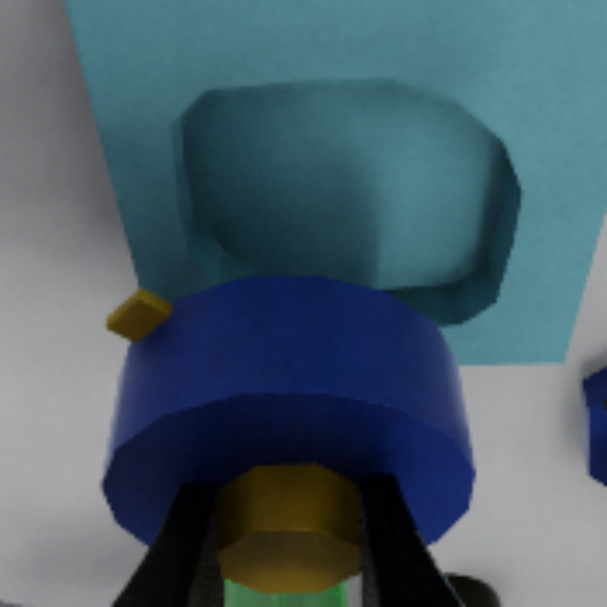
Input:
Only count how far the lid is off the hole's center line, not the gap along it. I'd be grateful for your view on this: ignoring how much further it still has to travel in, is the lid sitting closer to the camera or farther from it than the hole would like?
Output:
farther
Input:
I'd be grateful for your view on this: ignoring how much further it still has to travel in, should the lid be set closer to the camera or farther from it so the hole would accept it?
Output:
closer
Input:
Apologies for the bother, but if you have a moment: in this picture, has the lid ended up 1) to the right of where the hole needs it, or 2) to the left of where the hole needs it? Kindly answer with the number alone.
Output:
2
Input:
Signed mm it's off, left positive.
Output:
13.0 mm
